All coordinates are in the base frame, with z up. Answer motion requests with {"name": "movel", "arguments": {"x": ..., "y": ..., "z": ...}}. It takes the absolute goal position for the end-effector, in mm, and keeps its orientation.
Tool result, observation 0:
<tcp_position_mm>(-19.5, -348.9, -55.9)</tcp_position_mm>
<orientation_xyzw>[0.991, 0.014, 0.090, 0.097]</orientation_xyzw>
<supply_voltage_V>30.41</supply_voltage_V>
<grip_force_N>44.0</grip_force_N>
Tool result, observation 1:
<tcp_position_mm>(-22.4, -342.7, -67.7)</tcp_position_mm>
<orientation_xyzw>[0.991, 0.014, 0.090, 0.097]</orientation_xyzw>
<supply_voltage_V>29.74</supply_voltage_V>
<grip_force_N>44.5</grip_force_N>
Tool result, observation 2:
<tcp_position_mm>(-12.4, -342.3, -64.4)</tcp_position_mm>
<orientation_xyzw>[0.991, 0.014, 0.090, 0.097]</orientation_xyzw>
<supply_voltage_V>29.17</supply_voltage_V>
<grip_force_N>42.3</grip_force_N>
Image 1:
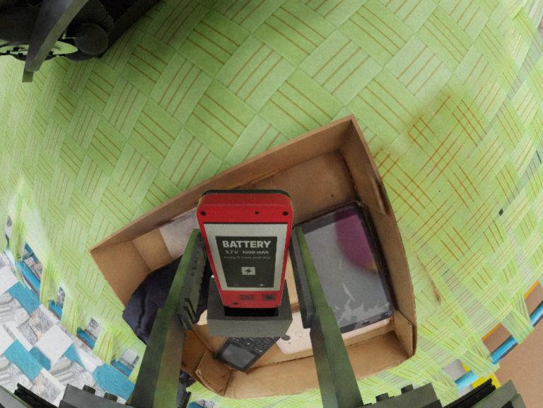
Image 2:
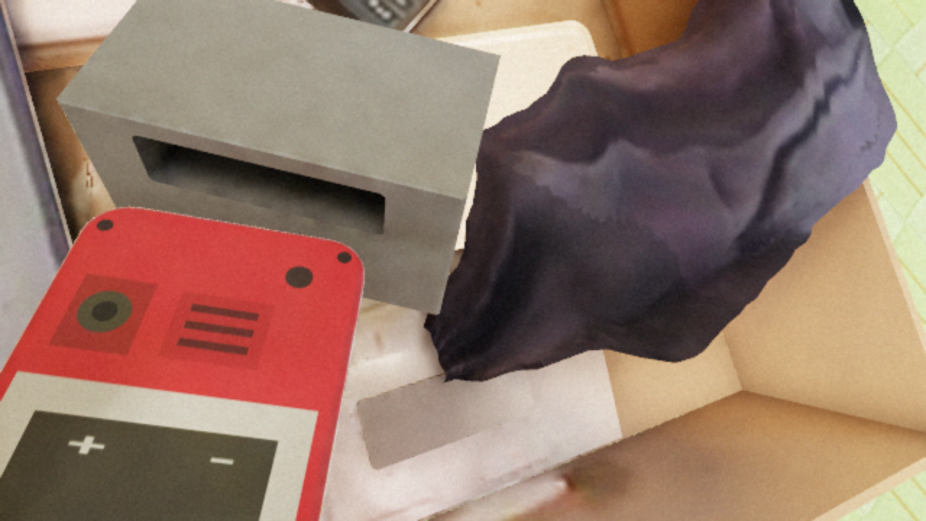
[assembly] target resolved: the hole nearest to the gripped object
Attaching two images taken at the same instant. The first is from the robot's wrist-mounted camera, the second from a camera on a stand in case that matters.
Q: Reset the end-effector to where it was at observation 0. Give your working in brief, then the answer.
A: Now at (-12.4, -342.3, -64.4)
Move by (-7.1, -6.6, 8.5)
x: -12.4 - 7.1 = -19.5
y: -342.3 - 6.6 = -348.9
z: -64.4 + 8.5 = -55.9
Answer: {"name": "movel", "arguments": {"x": -19.5, "y": -348.9, "z": -55.9}}
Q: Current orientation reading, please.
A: [0.991, 0.014, 0.090, 0.097]
